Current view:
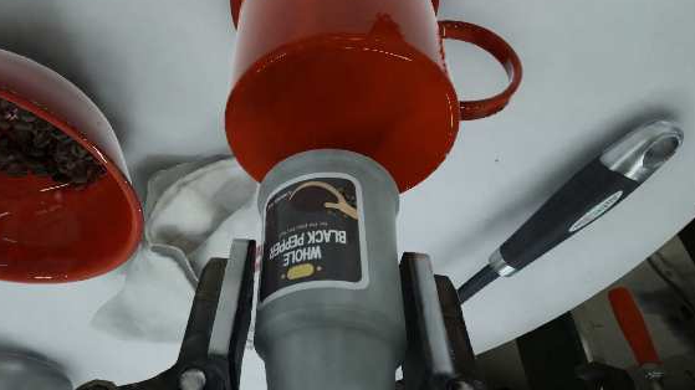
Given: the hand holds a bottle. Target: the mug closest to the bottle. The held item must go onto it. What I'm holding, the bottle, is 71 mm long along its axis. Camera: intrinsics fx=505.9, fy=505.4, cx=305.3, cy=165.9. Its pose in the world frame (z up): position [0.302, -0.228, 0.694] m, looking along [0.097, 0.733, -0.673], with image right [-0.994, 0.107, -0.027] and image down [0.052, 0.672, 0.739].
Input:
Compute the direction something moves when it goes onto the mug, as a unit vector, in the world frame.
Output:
[0.00, 0.00, -1.00]
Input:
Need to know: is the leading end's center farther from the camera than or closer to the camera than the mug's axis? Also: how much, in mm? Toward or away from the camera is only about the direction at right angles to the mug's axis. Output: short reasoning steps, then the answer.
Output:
Leading end at x=328, y=199, mug at x=340, y=138
Gap along the axis ≈ 20.0 mm
Pushed straight on, it lands at x=327, y=154
Its miss has a component of 15.9 px farther from the camera
Scale that way ≈ 2.05 px/mm
Offset = 15.9 / 2.05 = 7.8 mm
Final answer: farther, 7.8 mm
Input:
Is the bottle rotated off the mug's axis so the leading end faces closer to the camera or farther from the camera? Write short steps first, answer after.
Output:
Leading end at x=328, y=199
50 mm back along its center line: x=330, y=347
If it were straight, that would be at x=328, y=352
The difference has a component of 5.2 px closer to the camera
At about 1.6 px/mm, that's 5.2 / 1.6 = 3.2 mm
Its rear end leans asin(3.2 / 50) = 4° that way, so its leading end points farther from the camera
Final answer: farther
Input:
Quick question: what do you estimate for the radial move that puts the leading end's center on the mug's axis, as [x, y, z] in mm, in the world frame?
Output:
[-4.7, -7.5, 0.0]
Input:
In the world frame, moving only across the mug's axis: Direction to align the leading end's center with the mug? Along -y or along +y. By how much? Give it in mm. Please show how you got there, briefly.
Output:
Move right ≈ 4.3 mm, along [-1.00, 0.06, 0.00]
Move farther from the camera ≈ -7.8 mm, along [0.06, 1.00, 0.00]
y: 4.3 × 0.06 + -7.8 × 1.0 = -7.5 mm
Final answer: -y, 7.5 mm
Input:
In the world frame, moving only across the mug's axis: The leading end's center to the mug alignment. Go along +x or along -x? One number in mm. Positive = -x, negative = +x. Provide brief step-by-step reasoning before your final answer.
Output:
Move right ≈ 4.3 mm, along [-1.00, 0.06, 0.00]
Move farther from the camera ≈ -7.8 mm, along [0.06, 1.00, 0.00]
x: 4.3 × -1.0 + -7.8 × 0.06 = -4.8 mm
Final answer: 4.8
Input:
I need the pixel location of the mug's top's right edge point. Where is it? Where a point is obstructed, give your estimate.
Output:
x=456, y=136
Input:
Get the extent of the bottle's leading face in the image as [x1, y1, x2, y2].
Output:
[258, 146, 398, 243]
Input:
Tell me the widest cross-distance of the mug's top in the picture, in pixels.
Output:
232 px
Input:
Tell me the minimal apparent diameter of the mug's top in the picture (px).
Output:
167 px
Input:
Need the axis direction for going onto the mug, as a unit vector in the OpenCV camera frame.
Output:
[0.03, -0.74, 0.67]
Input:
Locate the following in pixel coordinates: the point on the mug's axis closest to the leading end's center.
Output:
x=341, y=183
